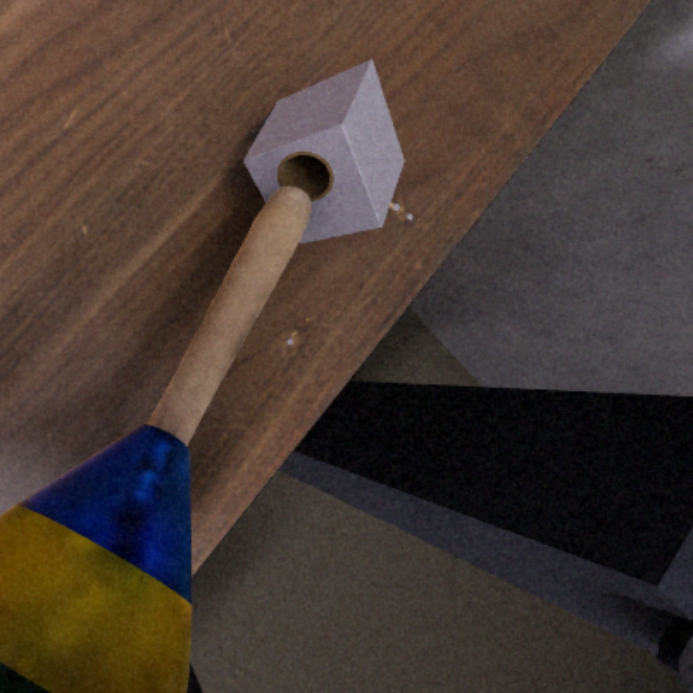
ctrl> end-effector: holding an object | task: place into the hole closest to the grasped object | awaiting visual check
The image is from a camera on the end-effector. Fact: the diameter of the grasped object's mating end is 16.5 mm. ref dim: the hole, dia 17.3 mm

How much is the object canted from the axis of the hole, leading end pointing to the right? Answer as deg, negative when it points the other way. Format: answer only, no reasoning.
2
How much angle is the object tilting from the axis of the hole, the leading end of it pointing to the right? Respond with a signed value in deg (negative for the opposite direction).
2
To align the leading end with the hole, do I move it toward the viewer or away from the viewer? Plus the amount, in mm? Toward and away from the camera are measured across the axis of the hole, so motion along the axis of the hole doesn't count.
4.4 mm toward
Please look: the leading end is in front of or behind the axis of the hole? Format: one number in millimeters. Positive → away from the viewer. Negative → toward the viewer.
4.4
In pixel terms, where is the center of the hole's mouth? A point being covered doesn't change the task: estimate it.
(304, 177)
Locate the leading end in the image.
(293, 200)
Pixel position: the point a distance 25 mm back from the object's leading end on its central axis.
(268, 247)
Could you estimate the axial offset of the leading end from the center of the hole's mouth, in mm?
7.4
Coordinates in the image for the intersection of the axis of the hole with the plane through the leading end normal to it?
(298, 191)
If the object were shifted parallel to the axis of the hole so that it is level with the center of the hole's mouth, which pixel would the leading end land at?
(299, 187)
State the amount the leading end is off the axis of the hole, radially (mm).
4.4
